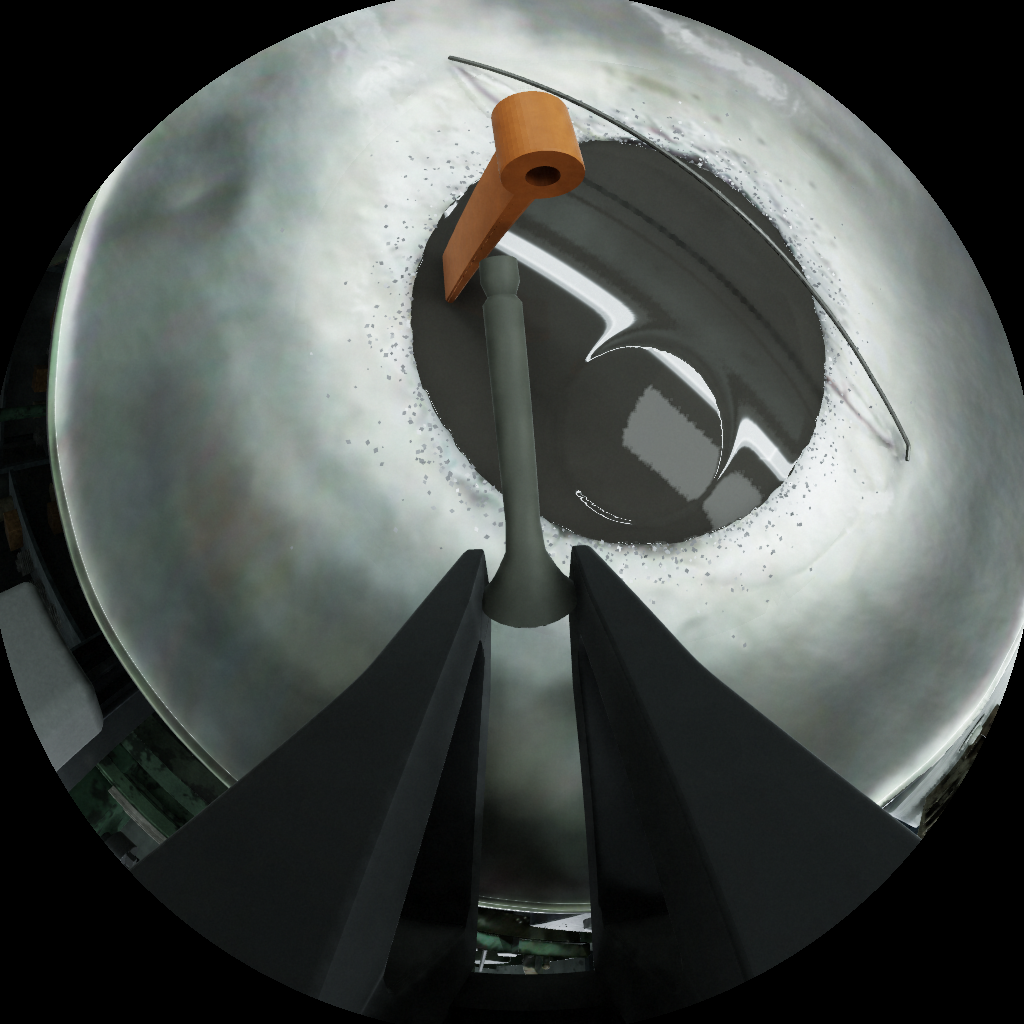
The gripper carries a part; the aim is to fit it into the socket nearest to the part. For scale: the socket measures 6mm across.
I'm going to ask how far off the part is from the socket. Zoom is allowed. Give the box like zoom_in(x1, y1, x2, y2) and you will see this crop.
zoom_in(280, 70, 750, 540)
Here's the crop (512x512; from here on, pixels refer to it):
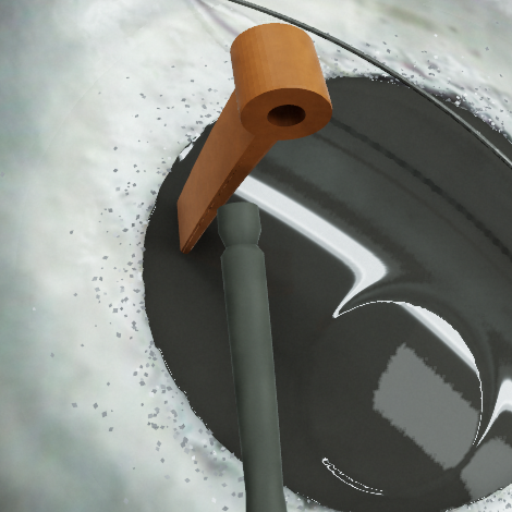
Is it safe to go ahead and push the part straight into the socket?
Not yet. Swing the part's rear end 10° towards the camera, pivoting on its leading end. Move the part 8.2 mm right and 9.9 mm away from the camera. Then guide it straight in.
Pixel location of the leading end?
[237, 208]
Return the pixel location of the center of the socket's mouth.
[286, 115]
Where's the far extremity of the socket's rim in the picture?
[287, 126]
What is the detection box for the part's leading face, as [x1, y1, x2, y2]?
[216, 201, 258, 214]
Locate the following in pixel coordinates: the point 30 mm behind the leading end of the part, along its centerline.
[260, 449]
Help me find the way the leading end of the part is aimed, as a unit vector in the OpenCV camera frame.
[-0.09, -0.92, -0.38]
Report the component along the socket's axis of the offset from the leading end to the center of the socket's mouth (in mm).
22.2 mm
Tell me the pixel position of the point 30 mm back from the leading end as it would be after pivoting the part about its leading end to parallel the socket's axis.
[264, 459]
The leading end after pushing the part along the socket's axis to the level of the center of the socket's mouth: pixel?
[222, 83]
